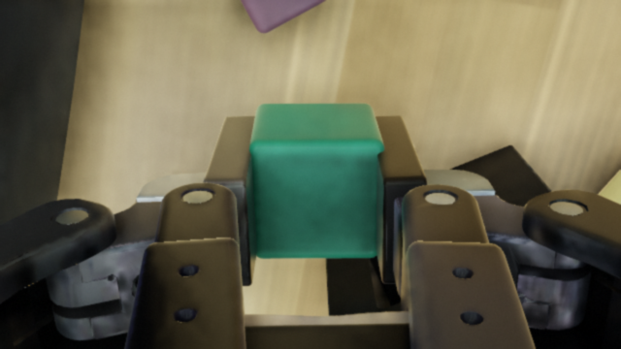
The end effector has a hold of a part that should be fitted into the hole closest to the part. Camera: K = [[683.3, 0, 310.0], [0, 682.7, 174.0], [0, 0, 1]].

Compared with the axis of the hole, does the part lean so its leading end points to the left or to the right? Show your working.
Leading end at (315, 231)
20 mm back along its center line: (315, 146)
If it were straight, that would be at (277, 152)
The difference has a component of 37.9 px to the right
At about 4.81 px/mm, that's 37.9 / 4.81 = 7.9 mm
Its rear end leans asin(7.9 / 20) = 23° that way, so its leading end points to the left
Final answer: left
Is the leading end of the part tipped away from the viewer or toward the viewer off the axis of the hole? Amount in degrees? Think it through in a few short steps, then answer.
If it were straight, the part would be seen about 66° from end-on
It's seen about 61° from end-on
Its rear end leans 66 - 61 = 5° toward the viewer, so its leading end points away from the viewer
Final answer: 5 deg away
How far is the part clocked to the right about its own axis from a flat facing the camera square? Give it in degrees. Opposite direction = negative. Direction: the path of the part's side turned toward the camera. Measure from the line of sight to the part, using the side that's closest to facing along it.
+1
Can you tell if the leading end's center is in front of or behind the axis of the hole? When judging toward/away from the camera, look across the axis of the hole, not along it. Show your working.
Leading end at (315, 231), hole at (428, 256)
Gap along the axis ≈ 18.5 mm
Pushed straight in, it lands at (347, 298)
Its miss has a component of 5.6 px toward the viewer
Scale that way ≈ 2.23 px/mm
Offset = 5.6 / 2.23 = 2.5 mm
Final answer: in front
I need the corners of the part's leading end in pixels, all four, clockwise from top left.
(259, 205), (368, 205), (380, 261), (253, 262)
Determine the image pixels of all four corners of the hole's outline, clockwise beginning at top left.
(366, 250), (471, 209), (502, 264), (377, 311)
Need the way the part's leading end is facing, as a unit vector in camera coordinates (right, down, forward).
[0.00, 0.91, 0.40]
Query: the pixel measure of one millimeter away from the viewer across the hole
2.2
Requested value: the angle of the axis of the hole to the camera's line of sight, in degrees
60
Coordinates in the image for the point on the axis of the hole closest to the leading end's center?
(399, 188)
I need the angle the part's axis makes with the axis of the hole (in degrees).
24
